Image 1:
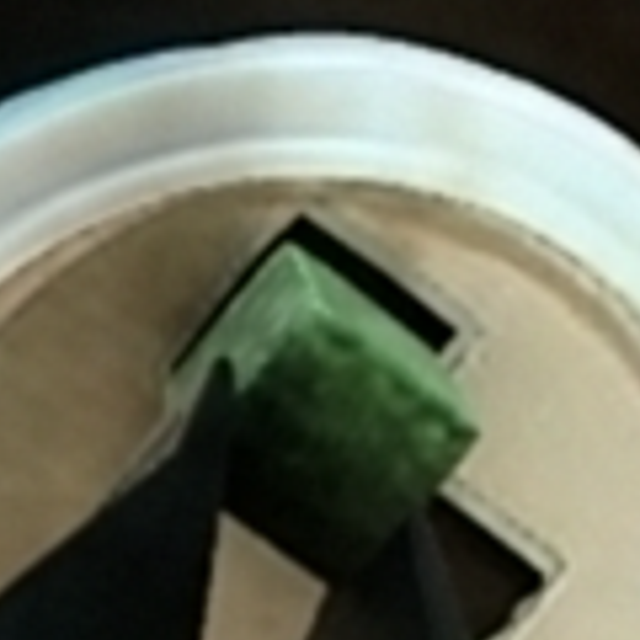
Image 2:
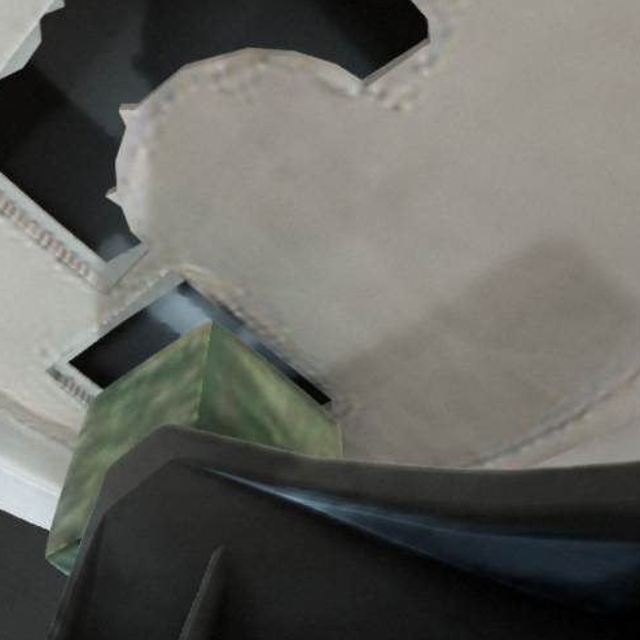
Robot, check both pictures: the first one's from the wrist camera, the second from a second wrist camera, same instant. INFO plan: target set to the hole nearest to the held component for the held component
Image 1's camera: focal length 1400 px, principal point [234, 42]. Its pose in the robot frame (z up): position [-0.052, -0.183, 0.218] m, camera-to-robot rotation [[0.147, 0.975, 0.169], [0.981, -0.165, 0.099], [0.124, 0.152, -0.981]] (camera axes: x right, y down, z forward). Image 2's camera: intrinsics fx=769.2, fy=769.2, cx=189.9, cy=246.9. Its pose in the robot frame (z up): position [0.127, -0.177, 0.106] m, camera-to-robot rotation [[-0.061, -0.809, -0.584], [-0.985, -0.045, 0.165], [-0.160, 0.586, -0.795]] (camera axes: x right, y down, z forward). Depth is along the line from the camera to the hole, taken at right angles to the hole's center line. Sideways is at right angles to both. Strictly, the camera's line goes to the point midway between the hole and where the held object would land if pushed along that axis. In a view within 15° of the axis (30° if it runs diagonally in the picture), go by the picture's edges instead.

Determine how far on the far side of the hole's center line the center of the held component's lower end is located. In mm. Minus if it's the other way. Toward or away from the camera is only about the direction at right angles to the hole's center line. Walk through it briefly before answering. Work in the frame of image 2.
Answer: Image 2: leading end at [213, 408], hole at [187, 389]
Image 1: leading end at [300, 369], hole at [327, 350]
Let g be the gap along the axis, d the offset away from image 2's camera, and s the offset to the right in image 2
s ≈ 4.9 mm
In image 2 it looks 2.0 mm out along the axis: 0.74 g + 0.67 d - 0.02 s = 2.0
In image 1 it looks 0.6 mm out along the axis: 0.4 g - 0.8 d - 0.44 s = 0.6
Solving: g = 4.1 mm, d = -1.4 mm
So: -1.4
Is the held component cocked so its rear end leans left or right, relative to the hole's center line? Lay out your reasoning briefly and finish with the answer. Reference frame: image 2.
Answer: Leading end at [213, 408]
10 mm back along its center line: [206, 458]
If it were straight, that would be at [204, 458]
The difference has a component of 2.5 px right
At about 6.62 px/mm, that's 2.5 / 6.62 = 0.4 mm
Its rear end leans asin(0.4 / 10) = 2° that way, so its leading end points left
So: Right
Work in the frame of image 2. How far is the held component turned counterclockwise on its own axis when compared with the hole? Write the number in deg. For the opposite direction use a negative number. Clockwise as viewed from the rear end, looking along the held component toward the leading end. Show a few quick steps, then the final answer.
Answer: Across its leading end, its midline runs from [146, 356] to [275, 456]
Matched to the hole, that would run from [143, 358] to [277, 454]
So it's rolled about 2° clockwise
So: -2
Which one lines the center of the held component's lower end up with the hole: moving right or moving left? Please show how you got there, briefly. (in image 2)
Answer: Leading end at [213, 408], hole at [187, 389]
Gap along the axis ≈ 4.1 mm
Pushed straight in, it lands at [216, 389]
Its miss has a component of 29.4 px right
Scale that way ≈ 6.01 px/mm
Offset = 29.4 / 6.01 = 4.9 mm
So: Left
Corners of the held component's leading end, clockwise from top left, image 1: [286, 234], [438, 352], [313, 499], [160, 386]
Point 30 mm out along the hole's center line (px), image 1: [371, 433]
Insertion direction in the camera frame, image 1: [-0.12, -0.15, 0.98]
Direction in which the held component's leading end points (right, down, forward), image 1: [-0.09, -0.15, 0.99]
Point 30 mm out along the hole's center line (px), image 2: [151, 550]
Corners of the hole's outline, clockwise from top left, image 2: [42, 373], [173, 269], [339, 405], [197, 484]
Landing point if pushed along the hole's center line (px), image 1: [295, 358]
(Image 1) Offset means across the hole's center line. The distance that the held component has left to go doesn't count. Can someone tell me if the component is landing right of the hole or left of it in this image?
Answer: It's landing left of it.
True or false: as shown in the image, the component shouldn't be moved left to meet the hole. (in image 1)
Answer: True
